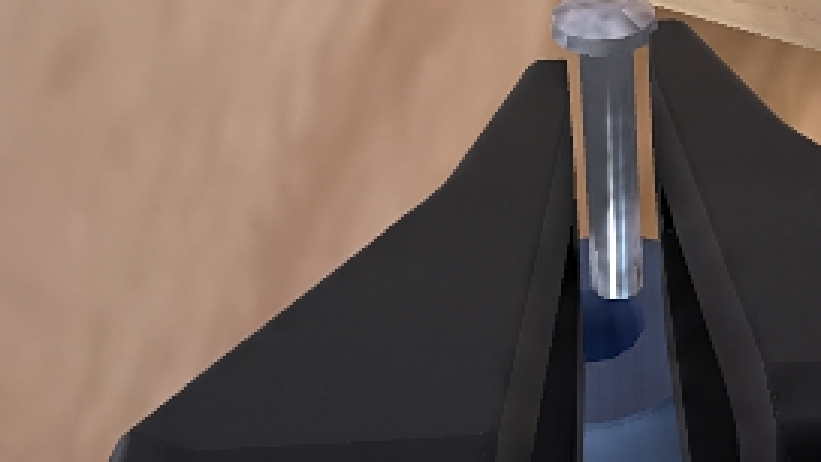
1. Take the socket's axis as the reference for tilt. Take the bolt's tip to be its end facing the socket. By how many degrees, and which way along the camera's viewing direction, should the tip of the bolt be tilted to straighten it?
8° away from the camera
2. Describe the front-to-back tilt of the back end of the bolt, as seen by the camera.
Leaning away from the camera
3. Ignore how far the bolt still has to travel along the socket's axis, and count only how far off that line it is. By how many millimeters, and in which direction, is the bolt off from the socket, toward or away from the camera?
4 mm toward the camera
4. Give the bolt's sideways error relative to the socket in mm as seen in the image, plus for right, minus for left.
+3 mm
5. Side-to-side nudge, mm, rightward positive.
-3 mm
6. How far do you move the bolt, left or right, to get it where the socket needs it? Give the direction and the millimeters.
3 mm left
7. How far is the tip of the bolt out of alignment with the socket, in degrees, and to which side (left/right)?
9 degrees, left
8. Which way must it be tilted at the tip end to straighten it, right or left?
right
